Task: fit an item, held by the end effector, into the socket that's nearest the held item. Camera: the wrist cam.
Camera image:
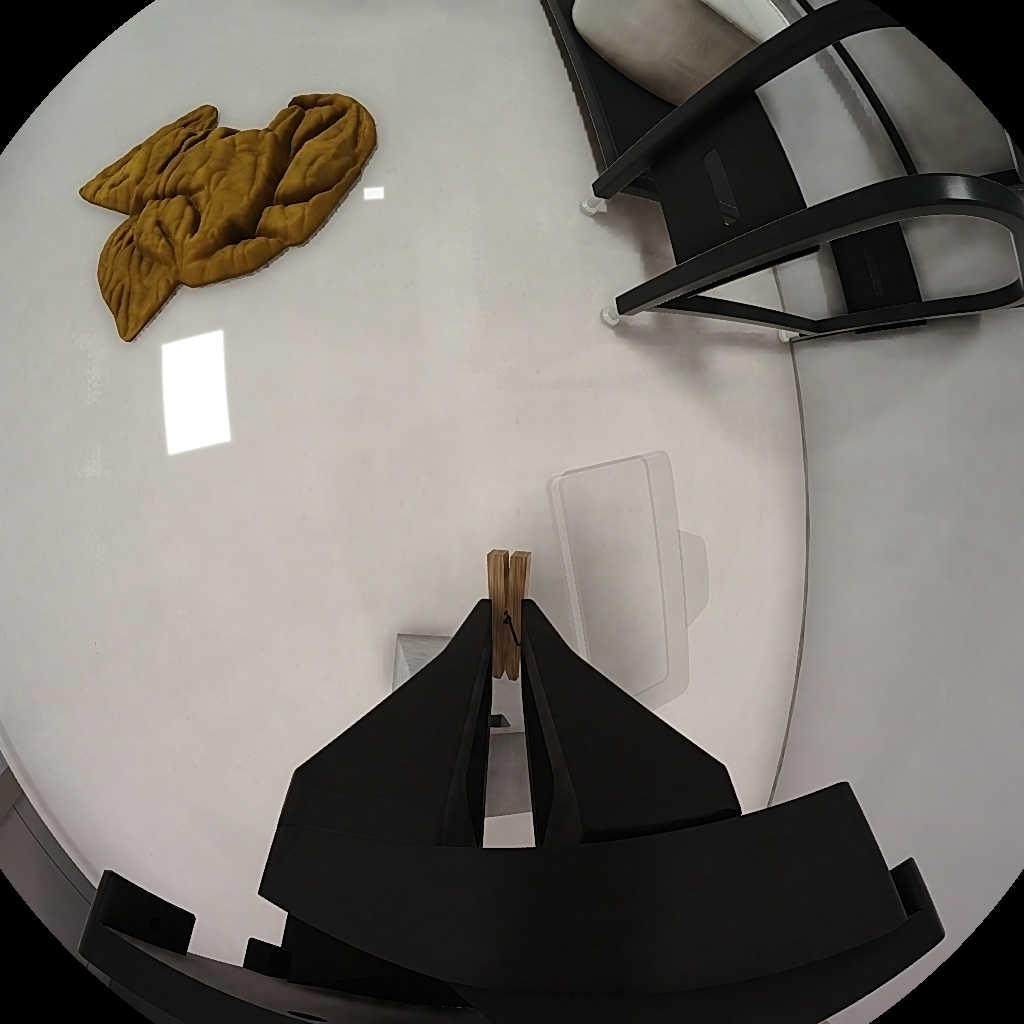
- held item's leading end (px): (507, 674)
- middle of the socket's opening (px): (492, 721)
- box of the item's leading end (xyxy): [490, 667, 522, 681]
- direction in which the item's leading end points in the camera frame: [-0.02, 0.99, 0.14]
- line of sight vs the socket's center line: 60°
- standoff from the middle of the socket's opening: 17.4 mm
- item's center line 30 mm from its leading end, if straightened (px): (523, 575)
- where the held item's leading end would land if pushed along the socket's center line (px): (498, 724)
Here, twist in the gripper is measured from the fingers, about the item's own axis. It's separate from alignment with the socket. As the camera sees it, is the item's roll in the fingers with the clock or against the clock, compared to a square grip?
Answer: with the clock
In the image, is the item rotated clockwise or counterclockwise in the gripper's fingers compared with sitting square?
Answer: clockwise
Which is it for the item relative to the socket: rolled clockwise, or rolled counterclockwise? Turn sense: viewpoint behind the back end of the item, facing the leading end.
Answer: clockwise
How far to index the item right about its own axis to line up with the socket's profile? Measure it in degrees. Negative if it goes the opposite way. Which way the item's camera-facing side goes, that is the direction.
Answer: 33
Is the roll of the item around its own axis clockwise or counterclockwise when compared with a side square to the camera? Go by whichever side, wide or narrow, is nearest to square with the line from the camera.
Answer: clockwise
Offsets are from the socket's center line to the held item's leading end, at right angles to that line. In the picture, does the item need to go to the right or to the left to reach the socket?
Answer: It needs to go to the left.
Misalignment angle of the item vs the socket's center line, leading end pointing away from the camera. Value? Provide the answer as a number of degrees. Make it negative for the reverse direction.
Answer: 7
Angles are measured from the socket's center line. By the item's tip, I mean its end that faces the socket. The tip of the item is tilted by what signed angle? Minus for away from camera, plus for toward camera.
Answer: -7°
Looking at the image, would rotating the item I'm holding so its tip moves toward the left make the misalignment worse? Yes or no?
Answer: No
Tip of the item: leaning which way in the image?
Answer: Right
